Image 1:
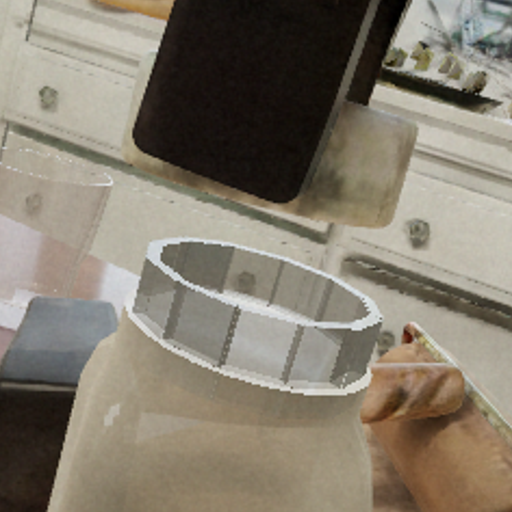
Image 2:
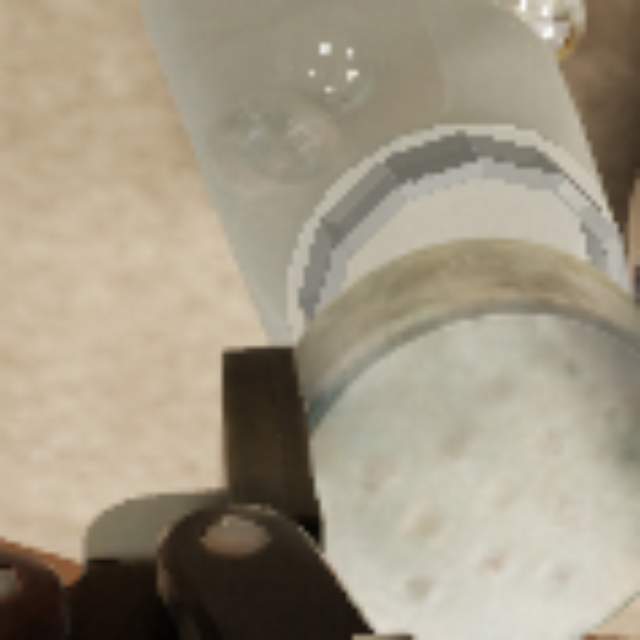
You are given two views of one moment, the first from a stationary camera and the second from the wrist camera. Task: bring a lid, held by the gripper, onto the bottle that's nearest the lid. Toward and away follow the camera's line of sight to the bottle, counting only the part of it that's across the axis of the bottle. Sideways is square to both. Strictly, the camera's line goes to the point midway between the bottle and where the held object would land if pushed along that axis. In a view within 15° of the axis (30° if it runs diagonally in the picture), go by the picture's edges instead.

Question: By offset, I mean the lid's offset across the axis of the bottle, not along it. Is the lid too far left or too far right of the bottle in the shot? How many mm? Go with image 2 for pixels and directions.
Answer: Left, 6 mm

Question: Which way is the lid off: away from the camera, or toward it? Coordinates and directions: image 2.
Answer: away

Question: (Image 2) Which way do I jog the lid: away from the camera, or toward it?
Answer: toward

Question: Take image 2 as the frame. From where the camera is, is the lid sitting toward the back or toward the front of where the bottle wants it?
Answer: back

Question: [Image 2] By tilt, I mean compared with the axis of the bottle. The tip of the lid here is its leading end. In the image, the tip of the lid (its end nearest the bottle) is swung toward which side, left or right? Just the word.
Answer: right

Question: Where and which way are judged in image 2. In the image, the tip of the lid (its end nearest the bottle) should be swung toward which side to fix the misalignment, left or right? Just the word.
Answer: left
